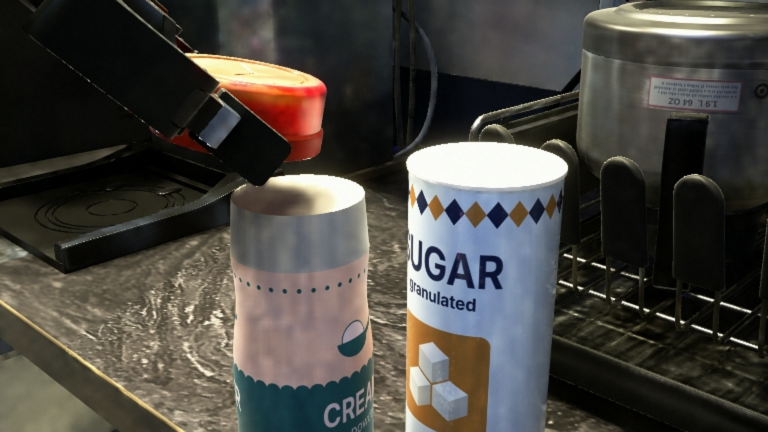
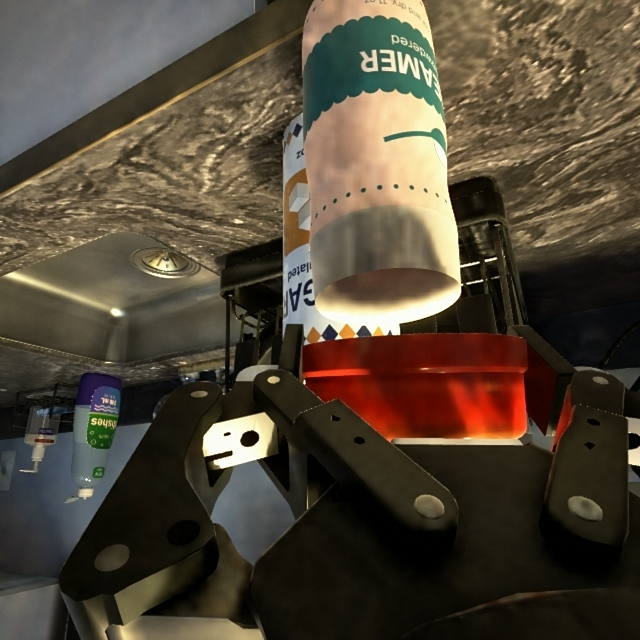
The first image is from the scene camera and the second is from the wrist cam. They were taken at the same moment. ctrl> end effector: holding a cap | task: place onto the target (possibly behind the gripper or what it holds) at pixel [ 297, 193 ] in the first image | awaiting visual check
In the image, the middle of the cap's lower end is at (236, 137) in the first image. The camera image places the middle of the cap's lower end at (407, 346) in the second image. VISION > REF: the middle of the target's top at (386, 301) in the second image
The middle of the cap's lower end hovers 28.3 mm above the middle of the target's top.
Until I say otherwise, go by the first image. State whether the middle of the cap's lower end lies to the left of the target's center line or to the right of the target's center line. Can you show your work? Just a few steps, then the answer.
Leading end at (236, 137), target at (297, 193)
Gap along the axis ≈ 28.3 mm
Pushed straight on, it lands at (239, 197)
Its miss has a component of 58.4 px to the left
Scale that way ≈ 2.19 px/mm
Offset = 58.4 / 2.19 = 26.7 mm
=> left
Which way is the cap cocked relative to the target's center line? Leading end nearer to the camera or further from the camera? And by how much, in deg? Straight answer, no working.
nearer, 1°
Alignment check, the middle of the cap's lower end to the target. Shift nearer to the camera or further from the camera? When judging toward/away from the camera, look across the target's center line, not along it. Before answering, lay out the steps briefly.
The first image: leading end at (236, 137), target at (297, 193)
The second image: leading end at (407, 346), target at (386, 301)
Let g be the gap along the axis, d the offset away from the first image's camera, and s the offset to the right in the first image
s ≈ -26.6 mm
In the first image it looks 25.6 mm out along the axis: 0.95 g + 0.31 d + 0.01 s = 25.6
In the second image it looks 6.0 mm across the axis (right is positive): 0.94 d - 0.34 s = 6.0
Solving: g = 28.3 mm, d = -3.2 mm
=> further
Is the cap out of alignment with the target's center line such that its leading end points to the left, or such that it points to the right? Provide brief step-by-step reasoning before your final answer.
Leading end at (236, 137)
30 mm back along its center line: (244, 70)
If it were straight, that would be at (231, 69)
The difference has a component of 12.8 px to the right
At about 2.34 px/mm, that's 12.8 / 2.34 = 5.5 mm
Its rear end leans asin(5.5 / 30) = 11° that way, so its leading end points to the left
=> left
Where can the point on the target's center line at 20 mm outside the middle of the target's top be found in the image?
(296, 151)
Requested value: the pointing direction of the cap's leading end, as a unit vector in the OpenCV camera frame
[-0.18, 0.94, 0.29]
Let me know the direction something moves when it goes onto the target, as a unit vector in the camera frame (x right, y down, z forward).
[0.00, 0.94, 0.34]
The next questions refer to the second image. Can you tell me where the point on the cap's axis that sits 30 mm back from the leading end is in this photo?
(412, 433)
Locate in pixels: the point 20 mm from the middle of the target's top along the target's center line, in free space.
(390, 345)
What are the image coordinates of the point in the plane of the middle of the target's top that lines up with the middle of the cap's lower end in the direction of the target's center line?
(400, 273)
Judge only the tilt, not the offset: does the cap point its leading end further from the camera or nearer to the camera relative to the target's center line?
nearer
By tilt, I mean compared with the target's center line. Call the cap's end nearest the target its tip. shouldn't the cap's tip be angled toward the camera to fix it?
no
